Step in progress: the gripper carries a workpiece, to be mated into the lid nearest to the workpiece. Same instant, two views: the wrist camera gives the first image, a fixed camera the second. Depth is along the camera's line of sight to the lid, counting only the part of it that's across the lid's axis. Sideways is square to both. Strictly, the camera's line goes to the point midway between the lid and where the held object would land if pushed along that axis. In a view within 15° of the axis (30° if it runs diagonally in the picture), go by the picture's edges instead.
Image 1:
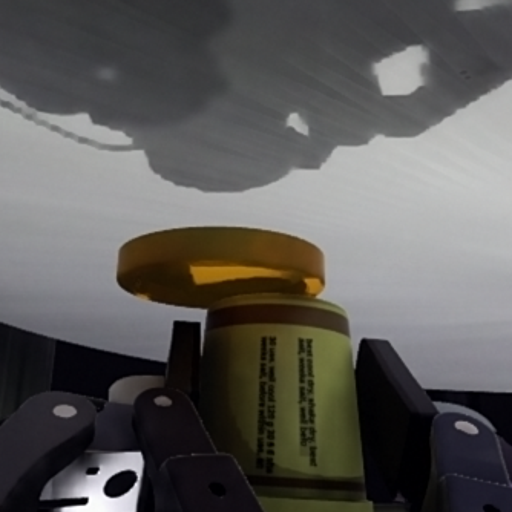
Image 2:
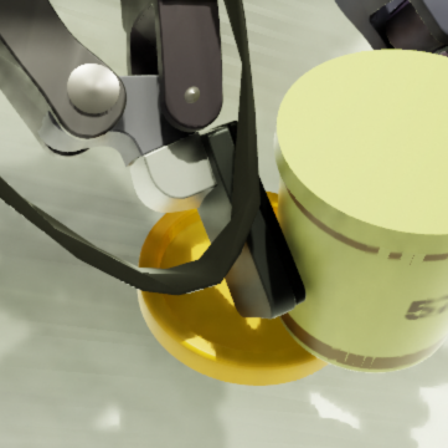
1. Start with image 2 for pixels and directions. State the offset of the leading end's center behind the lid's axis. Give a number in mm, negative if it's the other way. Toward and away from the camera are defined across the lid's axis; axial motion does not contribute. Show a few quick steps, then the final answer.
Image 2: leading end at (359, 301), lid at (250, 270)
Image 1: leading end at (276, 310), lid at (219, 288)
Let g be the gap along the axis, d the offset away from image 2's camera, and s the offset to the right in image 2
s ≈ 24.3 mm
In image 2 it looks -2.1 mm out along the axis: 0.6 g + 0.79 d - 0.07 s = -2.1
In image 1 it looks 5.3 mm out along the axis: 0.97 g - 0.16 d + 0.18 s = 5.3
Solving: g = 0.8 mm, d = -1.1 mm
Answer: -1.1
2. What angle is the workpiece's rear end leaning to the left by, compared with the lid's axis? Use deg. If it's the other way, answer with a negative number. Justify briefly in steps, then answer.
Leading end at (359, 301)
50 mm back along its center line: (409, 135)
If it were straight, that would be at (418, 140)
The difference has a component of 9.4 px to the left
At about 6.0 px/mm, that's 9.4 / 6.0 = 1.6 mm
Its rear end leans asin(1.6 / 50) = 2° that way, so its leading end points to the right
Answer: 2
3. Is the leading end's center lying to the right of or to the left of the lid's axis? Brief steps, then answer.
Leading end at (359, 301), lid at (250, 270)
Gap along the axis ≈ 0.8 mm
Pushed straight in, it lands at (359, 304)
Its miss has a component of 113.7 px to the right
Scale that way ≈ 4.68 px/mm
Offset = 113.7 / 4.68 = 24.3 mm
Answer: right
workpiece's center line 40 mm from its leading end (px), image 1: (275, 468)
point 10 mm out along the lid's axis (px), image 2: (255, 243)
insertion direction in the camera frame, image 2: [0.05, 0.63, 0.77]
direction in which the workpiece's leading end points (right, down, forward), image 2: [0.07, 0.65, 0.76]
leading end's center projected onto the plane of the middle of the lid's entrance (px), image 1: (276, 307)
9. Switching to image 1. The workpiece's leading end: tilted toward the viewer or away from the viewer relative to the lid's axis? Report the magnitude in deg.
away, 2°
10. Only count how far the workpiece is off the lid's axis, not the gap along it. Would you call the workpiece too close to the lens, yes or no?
No
